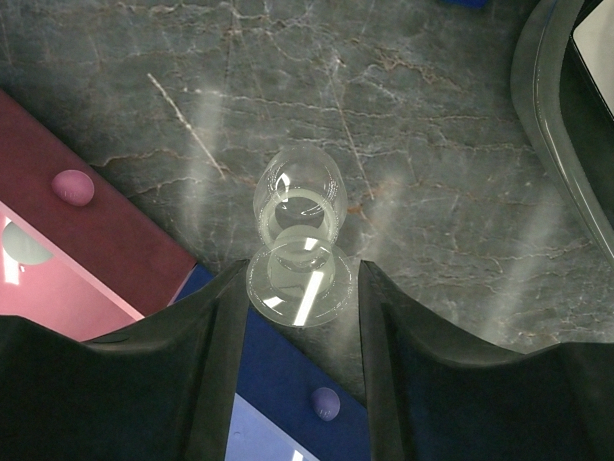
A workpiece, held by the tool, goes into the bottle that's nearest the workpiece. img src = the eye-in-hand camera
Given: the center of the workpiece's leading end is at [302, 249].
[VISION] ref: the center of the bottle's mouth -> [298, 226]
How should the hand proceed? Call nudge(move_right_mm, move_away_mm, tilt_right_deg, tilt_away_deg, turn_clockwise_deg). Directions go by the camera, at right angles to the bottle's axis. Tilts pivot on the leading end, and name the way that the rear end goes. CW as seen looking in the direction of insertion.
nudge(-2.2, -5.9, -1, -10, 0)
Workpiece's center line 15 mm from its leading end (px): [301, 272]
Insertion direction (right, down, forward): [0.01, -0.33, 0.94]
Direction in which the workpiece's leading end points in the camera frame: [0.01, -0.49, 0.87]
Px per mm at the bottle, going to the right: 2.4
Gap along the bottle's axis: 11 mm
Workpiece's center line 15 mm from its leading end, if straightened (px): [301, 265]
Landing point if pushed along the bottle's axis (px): [302, 239]
